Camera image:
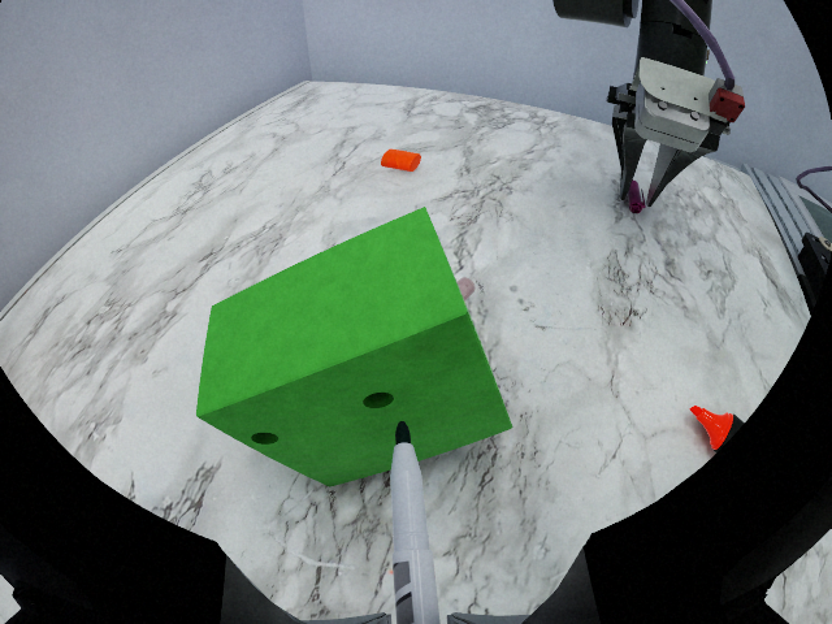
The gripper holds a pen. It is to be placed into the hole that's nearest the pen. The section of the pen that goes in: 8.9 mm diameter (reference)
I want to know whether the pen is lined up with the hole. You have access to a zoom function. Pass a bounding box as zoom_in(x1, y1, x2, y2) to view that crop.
zoom_in(290, 320, 490, 520)
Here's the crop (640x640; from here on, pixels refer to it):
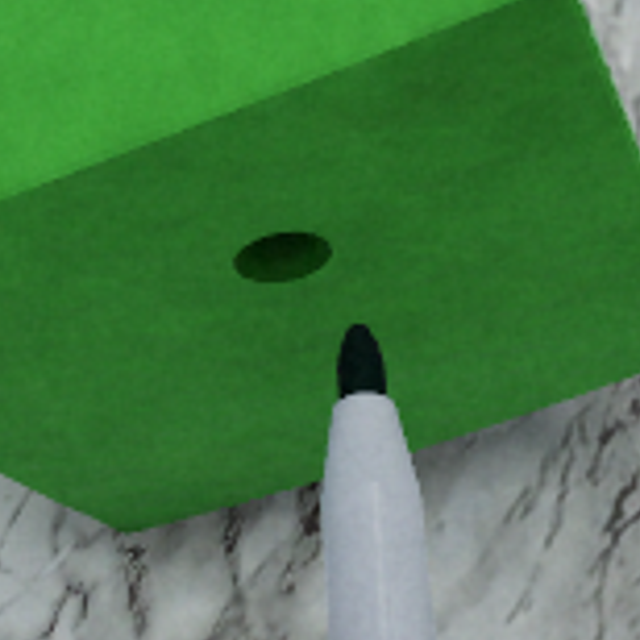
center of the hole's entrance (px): (282, 258)
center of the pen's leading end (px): (357, 323)
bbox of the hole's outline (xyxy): [233, 232, 331, 282]
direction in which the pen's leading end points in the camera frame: [-0.08, -0.69, 0.71]
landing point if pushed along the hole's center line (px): (340, 240)

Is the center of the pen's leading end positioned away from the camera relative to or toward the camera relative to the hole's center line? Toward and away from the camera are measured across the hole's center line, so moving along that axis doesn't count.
toward

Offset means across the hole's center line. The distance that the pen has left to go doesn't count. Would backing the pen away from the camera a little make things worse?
No

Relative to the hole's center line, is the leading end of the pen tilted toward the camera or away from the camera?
away
